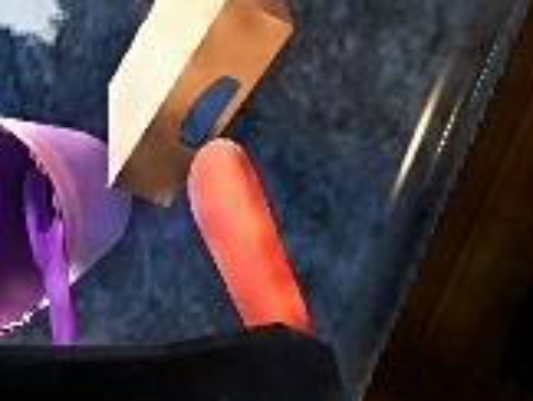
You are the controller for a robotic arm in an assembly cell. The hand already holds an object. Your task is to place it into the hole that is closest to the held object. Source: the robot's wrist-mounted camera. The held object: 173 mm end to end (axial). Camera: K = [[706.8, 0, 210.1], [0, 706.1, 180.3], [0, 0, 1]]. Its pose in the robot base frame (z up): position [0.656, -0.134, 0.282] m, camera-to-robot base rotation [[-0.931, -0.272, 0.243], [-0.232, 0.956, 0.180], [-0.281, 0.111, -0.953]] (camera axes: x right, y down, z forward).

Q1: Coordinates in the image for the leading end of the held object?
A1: (205, 158)
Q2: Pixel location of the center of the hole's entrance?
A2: (205, 111)
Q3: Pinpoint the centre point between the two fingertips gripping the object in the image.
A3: (278, 364)
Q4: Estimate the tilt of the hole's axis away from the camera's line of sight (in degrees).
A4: 37°
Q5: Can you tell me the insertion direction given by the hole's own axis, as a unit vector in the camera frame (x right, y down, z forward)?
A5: [-0.10, -0.66, 0.74]
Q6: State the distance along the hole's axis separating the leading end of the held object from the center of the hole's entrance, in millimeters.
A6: 20.1 mm
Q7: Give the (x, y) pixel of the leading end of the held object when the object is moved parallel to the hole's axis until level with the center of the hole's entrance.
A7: (199, 114)
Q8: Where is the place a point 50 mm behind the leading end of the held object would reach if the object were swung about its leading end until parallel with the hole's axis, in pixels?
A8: (227, 302)
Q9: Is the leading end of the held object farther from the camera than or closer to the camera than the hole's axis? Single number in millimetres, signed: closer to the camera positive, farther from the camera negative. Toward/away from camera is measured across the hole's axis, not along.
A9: -0.6
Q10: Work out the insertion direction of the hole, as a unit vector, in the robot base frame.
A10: [0.46, -0.48, -0.75]
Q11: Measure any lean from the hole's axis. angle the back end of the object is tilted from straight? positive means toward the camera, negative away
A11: +5°
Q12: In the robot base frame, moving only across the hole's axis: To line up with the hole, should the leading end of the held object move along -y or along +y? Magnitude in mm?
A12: -y, 1.2 mm
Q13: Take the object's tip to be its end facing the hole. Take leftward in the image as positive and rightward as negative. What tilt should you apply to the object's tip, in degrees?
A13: -9°
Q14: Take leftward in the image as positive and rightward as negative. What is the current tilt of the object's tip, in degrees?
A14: 9°
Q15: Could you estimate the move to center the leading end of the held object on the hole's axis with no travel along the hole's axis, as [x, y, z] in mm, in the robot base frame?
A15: [-1.6, -1.2, -0.2]
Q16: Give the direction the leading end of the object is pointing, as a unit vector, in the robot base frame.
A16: [0.57, -0.33, -0.75]
